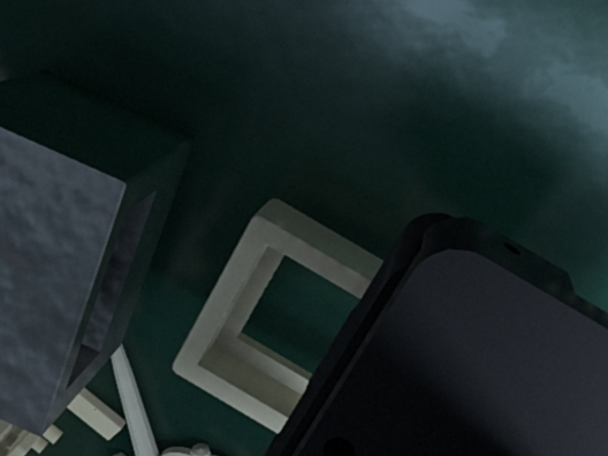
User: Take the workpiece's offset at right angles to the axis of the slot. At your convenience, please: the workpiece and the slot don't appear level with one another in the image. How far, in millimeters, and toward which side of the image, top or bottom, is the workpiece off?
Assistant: Toward the top, 13.2 mm

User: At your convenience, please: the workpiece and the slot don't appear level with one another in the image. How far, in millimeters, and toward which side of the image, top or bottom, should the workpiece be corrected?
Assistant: Toward the bottom, 13.2 mm

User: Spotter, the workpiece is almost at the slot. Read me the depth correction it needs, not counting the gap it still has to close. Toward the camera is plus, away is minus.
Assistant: +4.2 mm

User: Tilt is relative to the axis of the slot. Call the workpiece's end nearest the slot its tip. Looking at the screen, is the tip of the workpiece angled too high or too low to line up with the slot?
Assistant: Too high

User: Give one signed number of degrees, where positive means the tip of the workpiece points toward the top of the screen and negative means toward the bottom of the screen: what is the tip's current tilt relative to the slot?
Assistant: 6.2
